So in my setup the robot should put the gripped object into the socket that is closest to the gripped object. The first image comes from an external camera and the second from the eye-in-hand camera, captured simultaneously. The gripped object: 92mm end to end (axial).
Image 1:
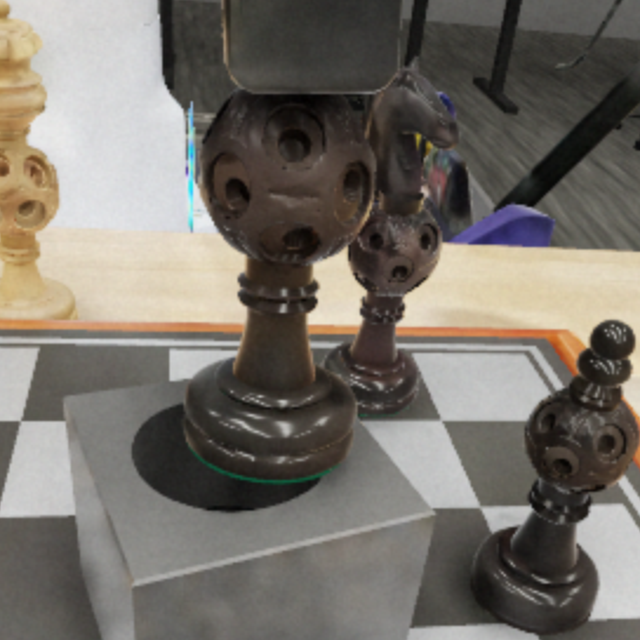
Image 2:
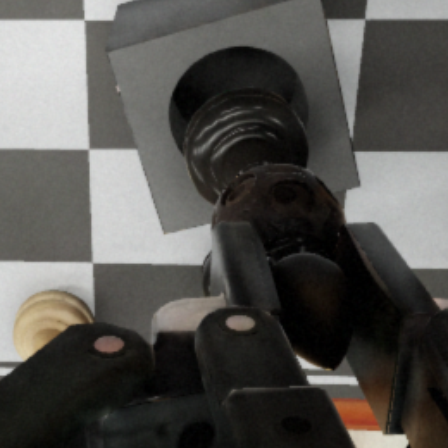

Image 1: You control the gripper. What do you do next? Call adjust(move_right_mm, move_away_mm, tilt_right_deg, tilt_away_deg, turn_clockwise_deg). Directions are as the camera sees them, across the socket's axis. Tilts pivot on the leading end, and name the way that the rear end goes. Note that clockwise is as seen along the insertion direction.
adjust(-6.3, -1.4, -1, -6, 0)
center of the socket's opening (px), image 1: (231, 448)
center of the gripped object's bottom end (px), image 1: (267, 441)
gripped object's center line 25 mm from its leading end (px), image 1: (279, 308)
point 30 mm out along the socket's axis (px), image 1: (237, 291)
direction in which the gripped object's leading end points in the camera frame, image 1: [-0.11, 0.85, 0.52]
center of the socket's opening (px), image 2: (238, 116)
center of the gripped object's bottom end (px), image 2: (240, 142)
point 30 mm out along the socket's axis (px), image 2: (246, 164)
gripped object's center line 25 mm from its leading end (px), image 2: (257, 187)
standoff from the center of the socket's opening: 0.0009 m
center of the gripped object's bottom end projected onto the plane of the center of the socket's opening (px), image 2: (240, 140)
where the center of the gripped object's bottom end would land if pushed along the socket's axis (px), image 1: (267, 445)
